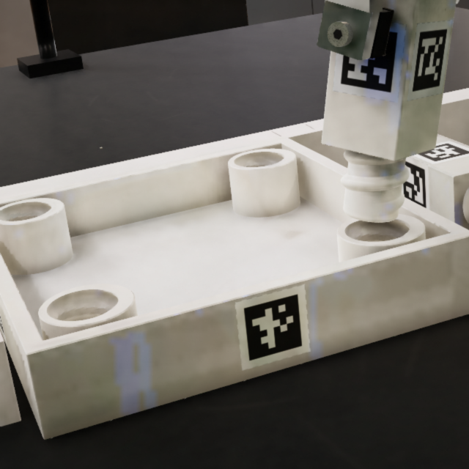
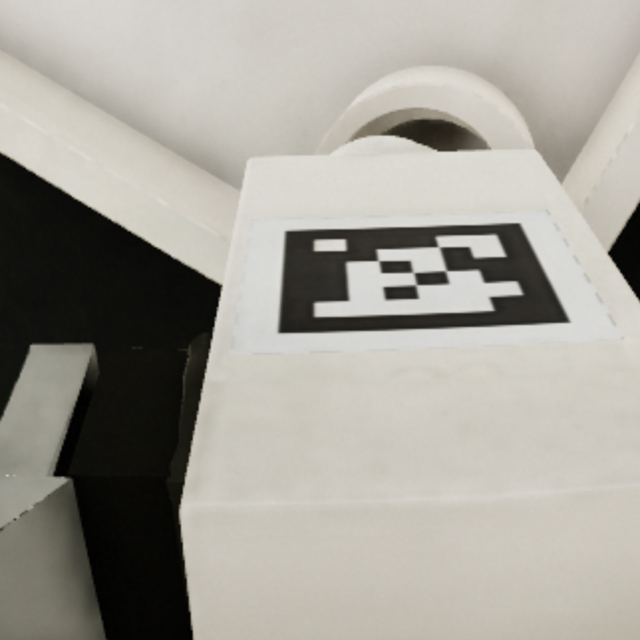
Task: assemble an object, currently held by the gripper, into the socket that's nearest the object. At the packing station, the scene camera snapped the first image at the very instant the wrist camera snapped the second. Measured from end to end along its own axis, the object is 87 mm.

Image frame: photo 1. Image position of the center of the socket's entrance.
[377, 228]

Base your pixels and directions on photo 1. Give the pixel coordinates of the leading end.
[370, 214]

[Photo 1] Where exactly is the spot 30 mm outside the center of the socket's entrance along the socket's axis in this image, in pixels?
[372, 151]

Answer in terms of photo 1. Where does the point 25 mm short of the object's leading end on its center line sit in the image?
[378, 148]

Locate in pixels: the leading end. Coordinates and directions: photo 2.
[380, 208]

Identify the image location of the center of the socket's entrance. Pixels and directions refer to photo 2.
[418, 195]

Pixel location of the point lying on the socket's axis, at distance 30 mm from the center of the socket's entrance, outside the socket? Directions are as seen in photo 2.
[403, 254]

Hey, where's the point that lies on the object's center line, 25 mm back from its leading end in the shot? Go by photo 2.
[394, 285]

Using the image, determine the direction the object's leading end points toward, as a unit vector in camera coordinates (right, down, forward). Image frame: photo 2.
[0.00, -0.28, 0.96]

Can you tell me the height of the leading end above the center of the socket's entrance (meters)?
0.0071

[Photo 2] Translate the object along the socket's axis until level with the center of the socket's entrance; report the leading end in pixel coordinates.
[385, 196]

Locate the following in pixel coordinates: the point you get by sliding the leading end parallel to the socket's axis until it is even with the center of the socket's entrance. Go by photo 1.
[371, 233]

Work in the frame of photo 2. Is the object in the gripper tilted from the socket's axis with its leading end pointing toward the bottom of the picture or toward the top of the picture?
Up

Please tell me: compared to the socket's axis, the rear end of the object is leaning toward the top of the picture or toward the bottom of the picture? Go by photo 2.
Down

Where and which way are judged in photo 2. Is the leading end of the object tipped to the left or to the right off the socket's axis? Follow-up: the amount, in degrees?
8° left

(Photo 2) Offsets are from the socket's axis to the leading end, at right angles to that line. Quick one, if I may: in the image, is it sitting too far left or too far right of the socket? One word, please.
left

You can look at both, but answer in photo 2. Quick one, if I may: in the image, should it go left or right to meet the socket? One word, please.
right
